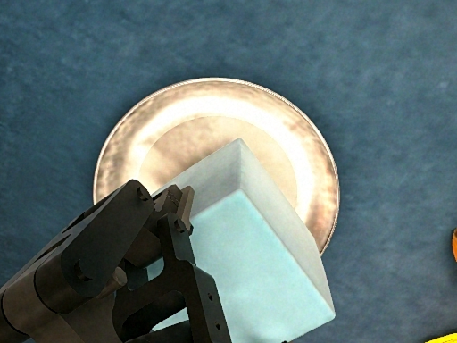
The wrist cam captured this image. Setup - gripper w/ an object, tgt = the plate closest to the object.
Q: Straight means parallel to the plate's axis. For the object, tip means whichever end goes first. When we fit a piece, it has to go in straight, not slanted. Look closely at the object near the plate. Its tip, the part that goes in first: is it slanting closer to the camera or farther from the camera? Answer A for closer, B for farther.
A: A
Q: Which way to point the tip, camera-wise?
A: Away from the camera.
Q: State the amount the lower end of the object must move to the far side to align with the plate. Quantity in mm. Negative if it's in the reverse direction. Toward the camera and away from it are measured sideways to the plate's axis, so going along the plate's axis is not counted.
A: -7.3
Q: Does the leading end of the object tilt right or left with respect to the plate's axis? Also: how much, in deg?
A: right, 1°
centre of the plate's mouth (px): (215, 203)
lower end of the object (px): (225, 220)
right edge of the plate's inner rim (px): (334, 216)
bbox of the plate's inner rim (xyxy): [96, 81, 336, 306]
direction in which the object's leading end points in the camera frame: [0.04, -0.35, 0.94]
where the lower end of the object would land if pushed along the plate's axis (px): (225, 216)
